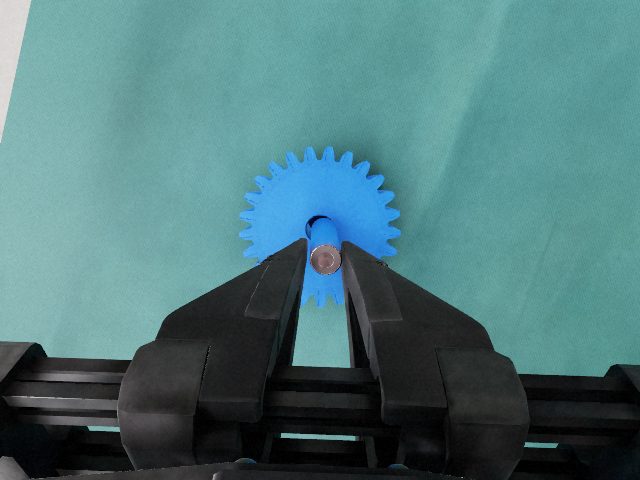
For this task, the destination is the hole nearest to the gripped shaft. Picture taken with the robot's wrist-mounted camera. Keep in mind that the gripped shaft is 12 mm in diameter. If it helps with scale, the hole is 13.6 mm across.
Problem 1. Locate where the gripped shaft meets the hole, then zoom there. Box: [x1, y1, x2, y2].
[270, 170, 370, 270]
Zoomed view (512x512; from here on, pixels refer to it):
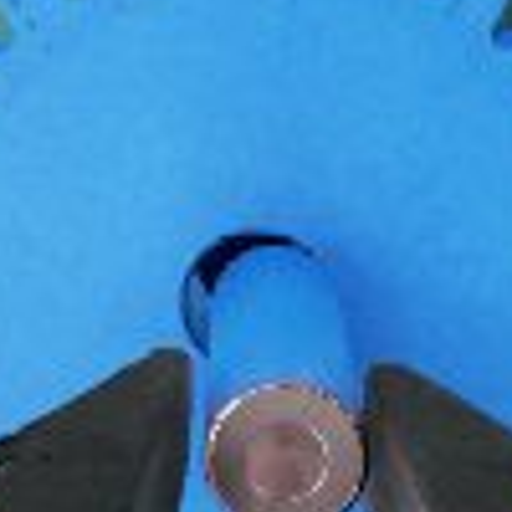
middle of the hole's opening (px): (256, 303)
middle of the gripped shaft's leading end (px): (274, 306)
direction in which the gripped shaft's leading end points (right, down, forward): [-0.01, -0.24, 0.97]
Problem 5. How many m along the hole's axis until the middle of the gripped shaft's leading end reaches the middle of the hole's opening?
Hard to tell when looking along the axis: about 0.0000 to 0.0130 m. A look from the side would settle it.
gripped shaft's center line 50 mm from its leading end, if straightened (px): (289, 391)
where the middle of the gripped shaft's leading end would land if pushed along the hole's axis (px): (273, 302)
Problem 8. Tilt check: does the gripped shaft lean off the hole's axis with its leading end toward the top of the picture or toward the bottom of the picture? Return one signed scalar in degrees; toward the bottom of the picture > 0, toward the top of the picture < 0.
-5.8
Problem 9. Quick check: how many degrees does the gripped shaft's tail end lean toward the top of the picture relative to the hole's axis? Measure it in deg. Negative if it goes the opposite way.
-5.8
